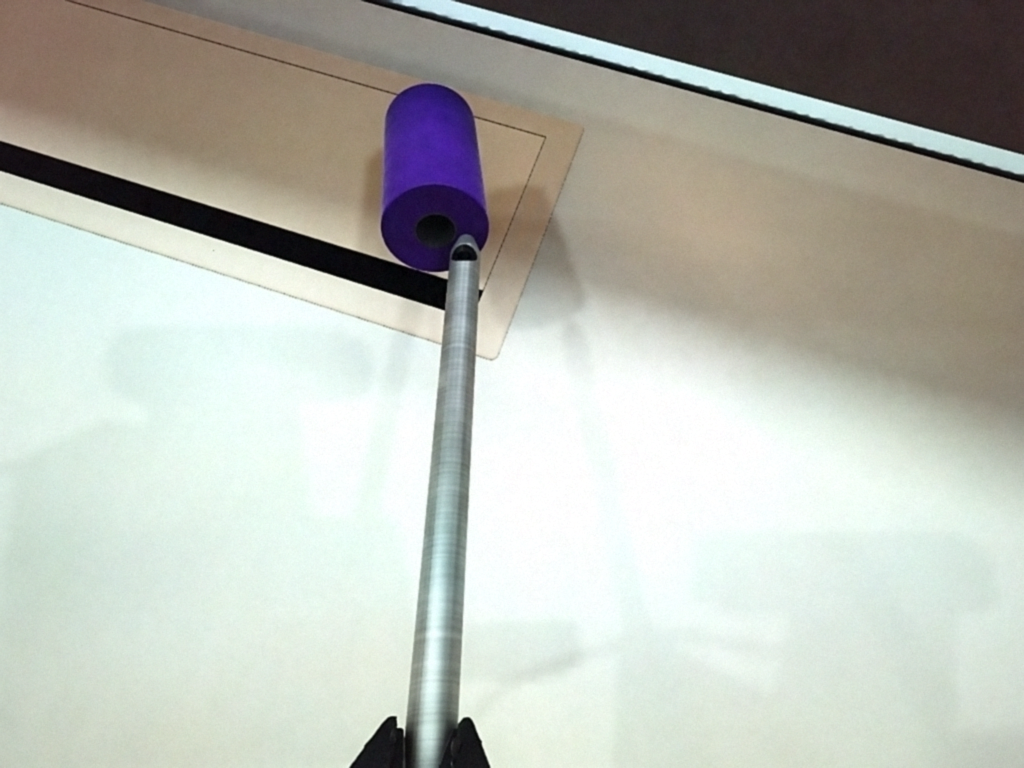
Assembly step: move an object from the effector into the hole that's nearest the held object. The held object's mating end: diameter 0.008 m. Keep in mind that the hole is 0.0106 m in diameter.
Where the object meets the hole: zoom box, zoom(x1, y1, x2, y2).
zoom(390, 160, 570, 340)
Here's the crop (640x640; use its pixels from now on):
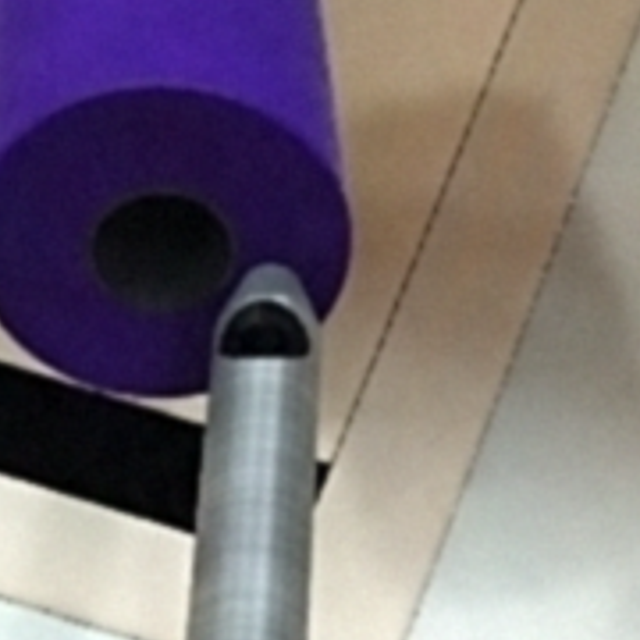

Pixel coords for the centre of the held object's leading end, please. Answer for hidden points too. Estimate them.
(271, 286)

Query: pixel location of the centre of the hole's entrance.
(161, 251)

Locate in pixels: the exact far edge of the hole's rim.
(167, 307)

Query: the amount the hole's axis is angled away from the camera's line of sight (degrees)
36 degrees

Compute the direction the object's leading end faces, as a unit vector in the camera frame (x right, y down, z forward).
[0.00, -0.76, 0.65]

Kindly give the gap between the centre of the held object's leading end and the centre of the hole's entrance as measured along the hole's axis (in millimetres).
5.4 mm

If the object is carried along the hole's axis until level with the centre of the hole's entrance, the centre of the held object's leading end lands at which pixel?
(267, 243)

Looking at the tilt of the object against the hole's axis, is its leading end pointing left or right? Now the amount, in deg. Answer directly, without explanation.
Right, 6 degrees

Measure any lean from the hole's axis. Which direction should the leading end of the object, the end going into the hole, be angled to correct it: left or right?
left

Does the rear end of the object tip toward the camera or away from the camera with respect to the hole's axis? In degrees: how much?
0 degrees
